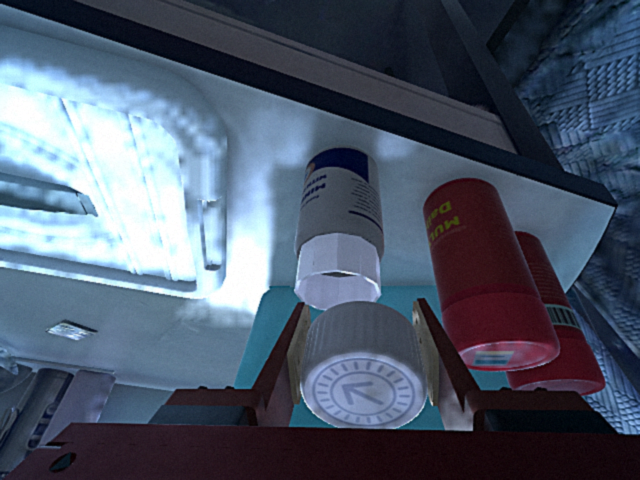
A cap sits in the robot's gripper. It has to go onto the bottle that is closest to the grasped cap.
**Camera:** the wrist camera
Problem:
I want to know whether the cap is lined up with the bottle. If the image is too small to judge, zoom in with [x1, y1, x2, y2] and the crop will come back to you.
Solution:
[240, 220, 500, 480]
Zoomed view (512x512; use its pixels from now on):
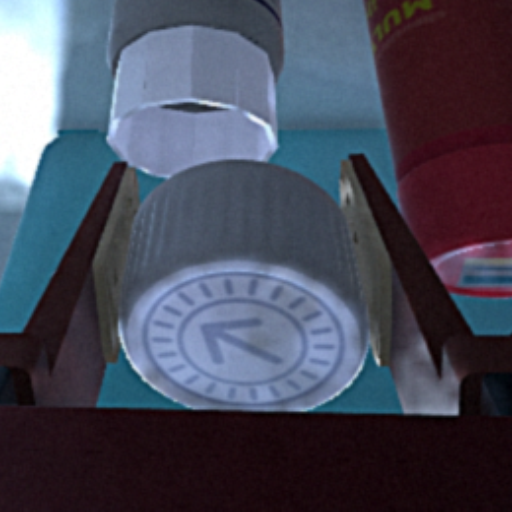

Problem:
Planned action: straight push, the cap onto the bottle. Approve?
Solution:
No. Swing the cap's tail end 24.9° further from the camera, pivoting on its leading end. Shift the cap 11.1 mm to the left. Then push it straight on.

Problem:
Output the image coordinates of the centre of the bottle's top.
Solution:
[191, 144]

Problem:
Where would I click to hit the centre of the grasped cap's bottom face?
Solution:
[239, 245]

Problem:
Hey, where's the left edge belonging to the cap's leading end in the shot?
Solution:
[131, 239]

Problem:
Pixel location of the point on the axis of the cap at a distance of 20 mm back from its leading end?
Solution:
[240, 326]

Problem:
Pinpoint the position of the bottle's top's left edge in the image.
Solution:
[108, 142]

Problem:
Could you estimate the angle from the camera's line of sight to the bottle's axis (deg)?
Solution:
61.6°

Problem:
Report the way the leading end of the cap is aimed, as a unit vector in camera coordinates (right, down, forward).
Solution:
[0.10, -0.45, 0.89]

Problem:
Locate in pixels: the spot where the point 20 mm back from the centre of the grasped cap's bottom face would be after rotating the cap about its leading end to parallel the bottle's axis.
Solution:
[240, 347]

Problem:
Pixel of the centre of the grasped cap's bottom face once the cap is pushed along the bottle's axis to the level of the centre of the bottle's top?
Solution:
[238, 146]
